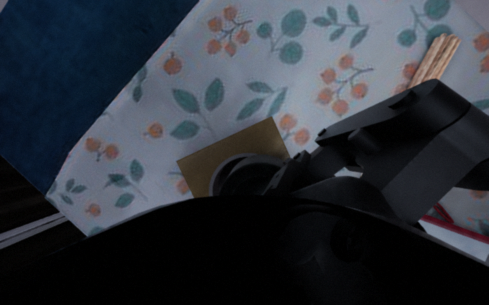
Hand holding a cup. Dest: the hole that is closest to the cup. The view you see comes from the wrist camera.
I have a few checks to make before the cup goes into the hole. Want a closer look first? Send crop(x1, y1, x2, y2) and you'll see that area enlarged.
crop(160, 70, 360, 270)
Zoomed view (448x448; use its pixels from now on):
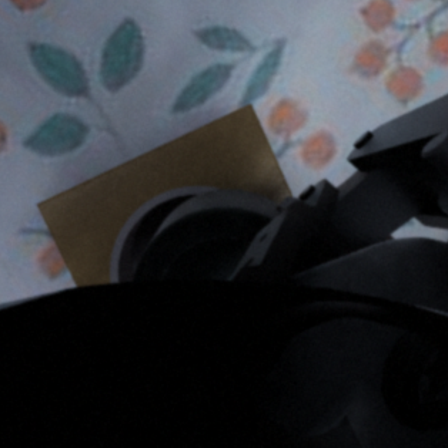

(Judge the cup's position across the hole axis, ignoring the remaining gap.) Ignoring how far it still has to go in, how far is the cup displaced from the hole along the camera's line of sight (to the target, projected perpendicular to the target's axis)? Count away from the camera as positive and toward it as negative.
-2.9 mm

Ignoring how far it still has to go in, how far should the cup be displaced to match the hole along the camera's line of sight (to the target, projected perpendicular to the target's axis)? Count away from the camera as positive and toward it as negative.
+2.9 mm

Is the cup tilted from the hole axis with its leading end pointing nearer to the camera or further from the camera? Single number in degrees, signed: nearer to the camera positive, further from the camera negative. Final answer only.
-5

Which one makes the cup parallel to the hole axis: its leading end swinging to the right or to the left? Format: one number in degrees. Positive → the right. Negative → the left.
-5

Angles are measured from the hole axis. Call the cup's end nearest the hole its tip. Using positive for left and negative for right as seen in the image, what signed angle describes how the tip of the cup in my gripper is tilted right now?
-5°
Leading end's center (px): (229, 271)
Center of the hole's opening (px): (198, 274)
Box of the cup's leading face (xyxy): [148, 188, 316, 355]
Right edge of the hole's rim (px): (280, 272)
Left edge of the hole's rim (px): (118, 276)
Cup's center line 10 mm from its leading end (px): (228, 277)
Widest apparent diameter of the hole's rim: 163 px
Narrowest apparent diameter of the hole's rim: 157 px
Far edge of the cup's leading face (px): (232, 355)
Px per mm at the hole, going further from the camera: 2.0
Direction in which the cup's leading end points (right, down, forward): [0.14, 0.01, 0.99]
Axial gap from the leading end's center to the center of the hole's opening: 5.3 mm
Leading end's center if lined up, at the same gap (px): (197, 278)
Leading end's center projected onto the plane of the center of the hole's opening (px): (228, 268)
